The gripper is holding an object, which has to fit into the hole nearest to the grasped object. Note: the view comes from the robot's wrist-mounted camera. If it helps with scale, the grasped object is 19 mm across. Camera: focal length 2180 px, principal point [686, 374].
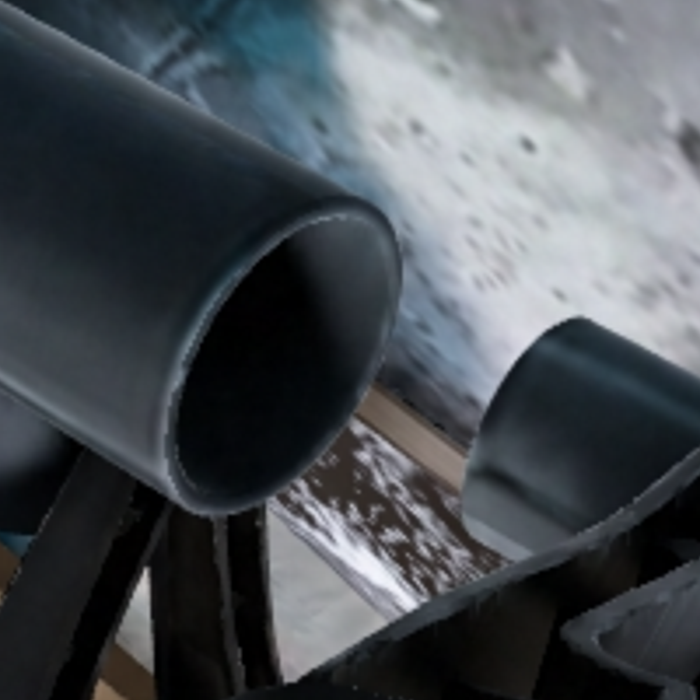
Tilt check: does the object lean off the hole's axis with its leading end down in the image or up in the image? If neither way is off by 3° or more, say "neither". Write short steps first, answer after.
Leading end at [527, 425]
10 mm back along its center line: [633, 484]
If it were straight, that would be at [632, 485]
The difference has a component of 1.8 px up in the image
At about 13.28 px/mm, that's 1.8 / 13.28 = 0.1 mm
Its rear end leans asin(0.1 / 10) = 1° that way, so its leading end points down in the image
So: neither
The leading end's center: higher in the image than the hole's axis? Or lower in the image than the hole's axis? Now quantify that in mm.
Higher, 4.9 mm
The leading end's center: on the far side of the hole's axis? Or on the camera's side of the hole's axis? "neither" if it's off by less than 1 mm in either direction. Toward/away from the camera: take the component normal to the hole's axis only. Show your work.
Leading end at [527, 425], hole at [289, 360]
Gap along the axis ≈ 18.1 mm
Pushed straight in, it lands at [347, 322]
Its miss has a component of 29.8 px away from the camera
Scale that way ≈ 6.32 px/mm
Offset = 29.8 / 6.32 = 4.7 mm
So: Far side
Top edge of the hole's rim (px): [369, 226]
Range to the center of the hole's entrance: 17.2 cm
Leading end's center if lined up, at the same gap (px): [472, 468]
